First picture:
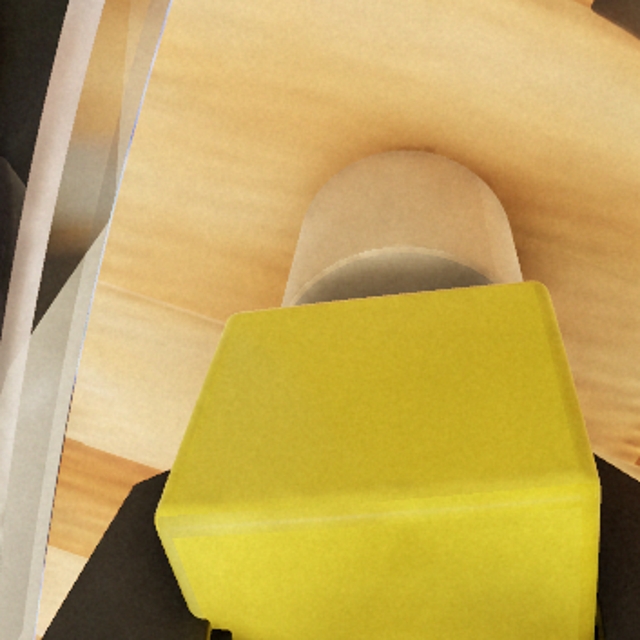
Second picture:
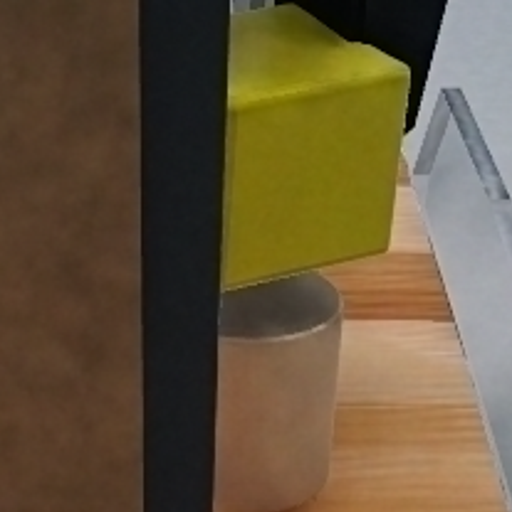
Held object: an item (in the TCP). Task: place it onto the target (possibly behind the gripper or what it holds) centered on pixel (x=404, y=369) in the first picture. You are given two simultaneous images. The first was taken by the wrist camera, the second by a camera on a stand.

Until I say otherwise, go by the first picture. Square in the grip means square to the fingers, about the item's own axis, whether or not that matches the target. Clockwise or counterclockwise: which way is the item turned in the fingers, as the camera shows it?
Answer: counterclockwise
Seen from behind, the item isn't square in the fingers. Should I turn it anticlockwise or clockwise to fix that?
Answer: clockwise
